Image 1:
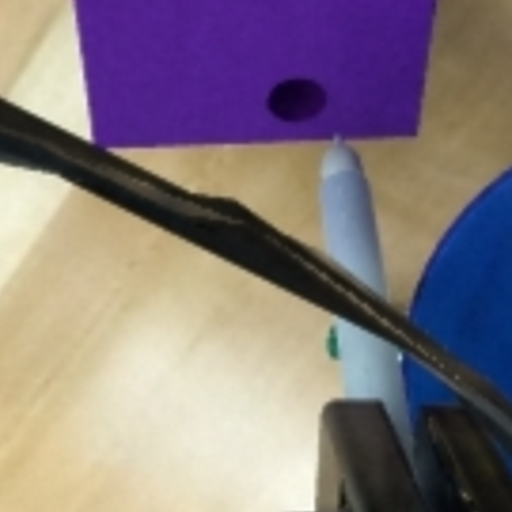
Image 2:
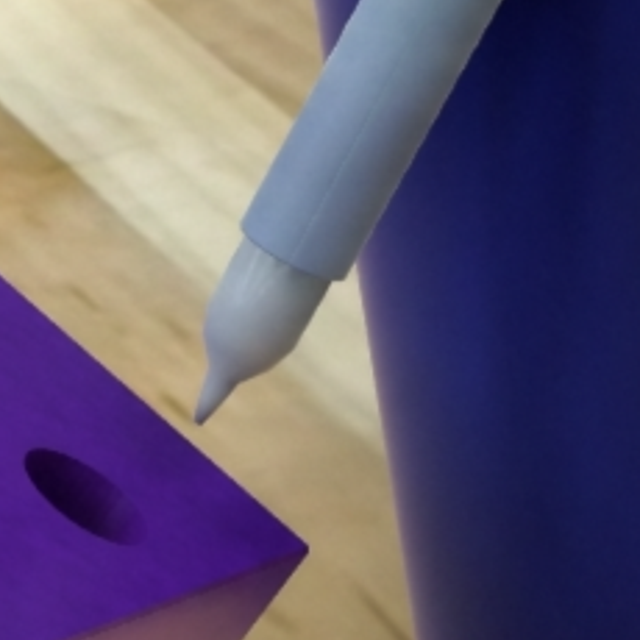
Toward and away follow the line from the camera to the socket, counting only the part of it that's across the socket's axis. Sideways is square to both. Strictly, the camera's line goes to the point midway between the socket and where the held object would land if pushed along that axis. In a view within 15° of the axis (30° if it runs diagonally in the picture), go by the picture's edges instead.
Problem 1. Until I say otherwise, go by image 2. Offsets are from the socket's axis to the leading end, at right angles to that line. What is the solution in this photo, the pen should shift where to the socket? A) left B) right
A
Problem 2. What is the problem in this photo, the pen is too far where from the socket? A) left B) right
B
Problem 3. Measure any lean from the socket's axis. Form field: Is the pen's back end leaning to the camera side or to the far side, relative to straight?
The back end leans 2.0° to the far side.
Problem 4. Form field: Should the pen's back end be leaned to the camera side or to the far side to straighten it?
The back end should be leaned 2.0° to the camera side.
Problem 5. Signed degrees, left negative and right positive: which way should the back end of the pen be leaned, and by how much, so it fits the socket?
+7.0°
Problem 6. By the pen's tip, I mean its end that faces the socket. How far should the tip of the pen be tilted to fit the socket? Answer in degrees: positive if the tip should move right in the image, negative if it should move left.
-7.0°
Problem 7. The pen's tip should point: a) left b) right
a
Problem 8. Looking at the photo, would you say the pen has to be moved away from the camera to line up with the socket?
No
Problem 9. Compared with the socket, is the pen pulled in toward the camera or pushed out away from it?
Pushed out
